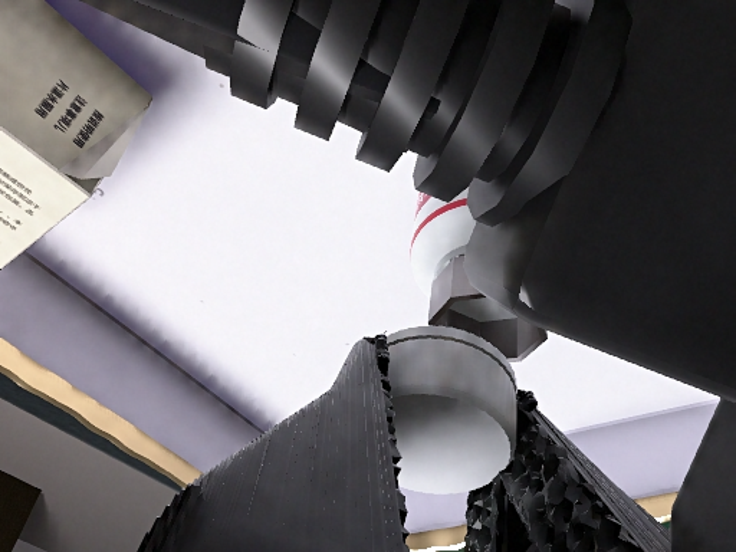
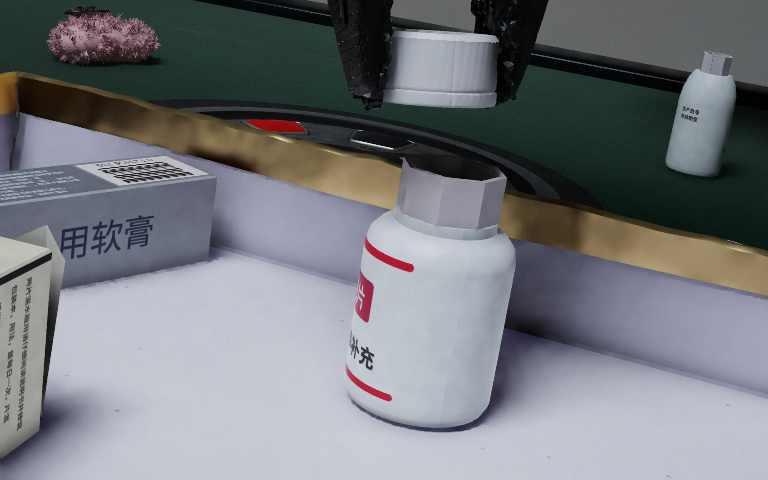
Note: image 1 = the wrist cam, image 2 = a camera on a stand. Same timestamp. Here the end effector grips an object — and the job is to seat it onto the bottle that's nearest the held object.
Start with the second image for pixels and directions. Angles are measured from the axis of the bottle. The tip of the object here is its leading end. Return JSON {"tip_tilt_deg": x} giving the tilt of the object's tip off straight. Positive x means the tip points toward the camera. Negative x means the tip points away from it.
{"tip_tilt_deg": 6}
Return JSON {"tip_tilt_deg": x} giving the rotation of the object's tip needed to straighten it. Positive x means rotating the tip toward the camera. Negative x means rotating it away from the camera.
{"tip_tilt_deg": -6}
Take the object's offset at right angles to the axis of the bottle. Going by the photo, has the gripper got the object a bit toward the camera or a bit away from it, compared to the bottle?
A bit toward the camera, 4.5 mm.
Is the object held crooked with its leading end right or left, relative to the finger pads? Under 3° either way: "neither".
neither
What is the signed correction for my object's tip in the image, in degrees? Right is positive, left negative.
-5°
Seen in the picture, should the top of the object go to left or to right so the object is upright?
right
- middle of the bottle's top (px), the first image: [487, 330]
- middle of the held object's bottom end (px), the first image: [436, 382]
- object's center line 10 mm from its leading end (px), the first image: [432, 423]
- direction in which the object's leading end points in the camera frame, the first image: [0.15, -0.62, 0.77]
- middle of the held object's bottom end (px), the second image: [429, 101]
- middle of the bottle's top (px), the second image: [454, 167]
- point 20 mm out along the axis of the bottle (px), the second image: [469, 82]
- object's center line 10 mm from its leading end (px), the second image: [432, 56]
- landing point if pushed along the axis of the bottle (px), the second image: [418, 165]
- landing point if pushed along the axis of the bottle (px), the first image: [442, 321]
